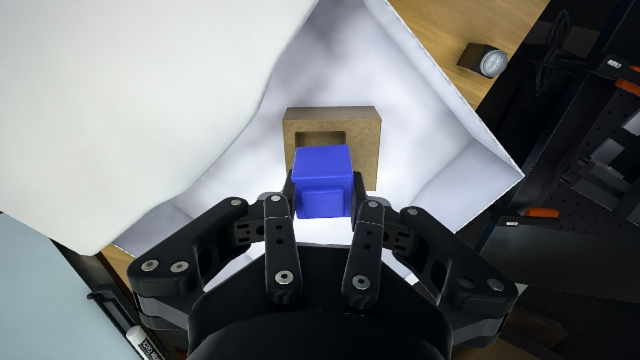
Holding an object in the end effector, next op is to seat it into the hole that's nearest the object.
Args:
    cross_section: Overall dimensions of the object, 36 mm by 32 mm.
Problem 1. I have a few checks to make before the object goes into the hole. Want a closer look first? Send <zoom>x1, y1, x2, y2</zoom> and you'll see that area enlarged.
<zoom>280, 100, 400, 220</zoom>
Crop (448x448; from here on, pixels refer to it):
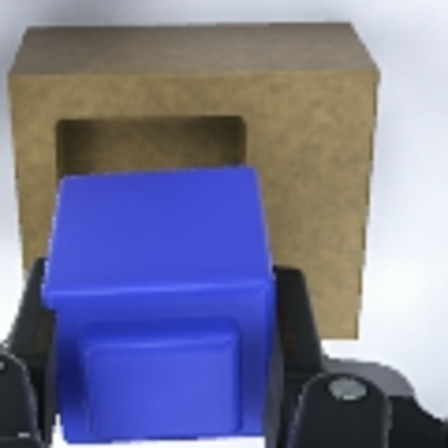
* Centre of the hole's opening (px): (151, 196)
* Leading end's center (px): (162, 243)
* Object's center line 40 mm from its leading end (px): (162, 372)
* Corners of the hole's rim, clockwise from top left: (53, 118), (246, 115), (243, 269), (63, 272)
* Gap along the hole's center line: 11.9 mm
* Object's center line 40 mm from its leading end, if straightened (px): (163, 351)
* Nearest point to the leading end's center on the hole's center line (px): (151, 221)
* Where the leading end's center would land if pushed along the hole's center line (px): (162, 217)
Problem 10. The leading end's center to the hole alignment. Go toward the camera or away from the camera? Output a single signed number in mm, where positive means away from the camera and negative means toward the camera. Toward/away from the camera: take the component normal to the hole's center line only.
-4.4
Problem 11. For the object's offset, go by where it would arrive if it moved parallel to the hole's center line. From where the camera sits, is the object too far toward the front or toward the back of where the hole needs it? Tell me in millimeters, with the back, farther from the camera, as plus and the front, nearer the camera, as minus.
+4.4 mm
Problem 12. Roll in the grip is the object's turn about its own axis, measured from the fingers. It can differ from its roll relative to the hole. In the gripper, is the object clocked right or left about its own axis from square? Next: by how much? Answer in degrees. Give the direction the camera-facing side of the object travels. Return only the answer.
Left, 7°
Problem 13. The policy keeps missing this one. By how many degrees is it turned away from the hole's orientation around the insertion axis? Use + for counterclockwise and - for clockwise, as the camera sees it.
3°
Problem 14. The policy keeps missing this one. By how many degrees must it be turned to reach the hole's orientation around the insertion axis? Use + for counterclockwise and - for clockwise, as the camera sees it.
-3°
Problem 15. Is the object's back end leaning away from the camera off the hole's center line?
Yes
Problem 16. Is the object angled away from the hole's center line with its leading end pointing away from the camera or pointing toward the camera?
Toward
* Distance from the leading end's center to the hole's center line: 4.9 mm
